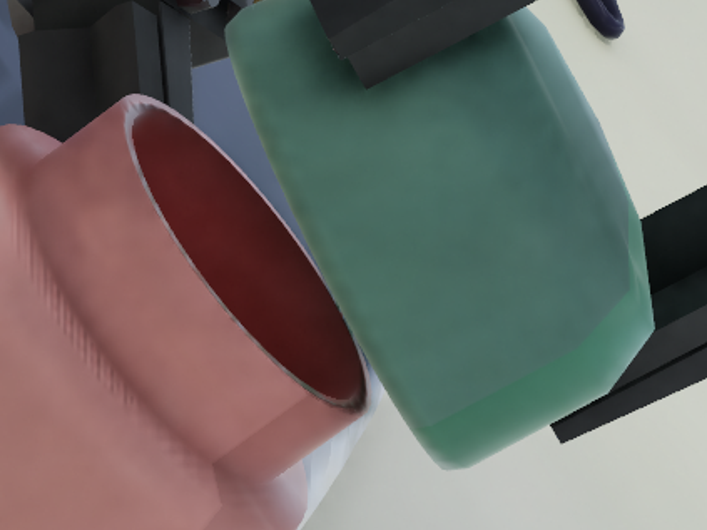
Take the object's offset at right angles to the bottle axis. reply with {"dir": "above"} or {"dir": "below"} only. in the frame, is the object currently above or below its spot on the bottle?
{"dir": "below"}

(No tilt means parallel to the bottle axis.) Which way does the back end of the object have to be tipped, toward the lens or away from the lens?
Toward the lens

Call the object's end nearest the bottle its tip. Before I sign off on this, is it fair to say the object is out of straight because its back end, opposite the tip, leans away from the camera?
Yes

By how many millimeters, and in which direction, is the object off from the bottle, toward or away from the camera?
6 mm away from the camera

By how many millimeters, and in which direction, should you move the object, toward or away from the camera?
6 mm toward the camera

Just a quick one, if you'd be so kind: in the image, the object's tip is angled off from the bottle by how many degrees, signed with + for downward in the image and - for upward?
-10°
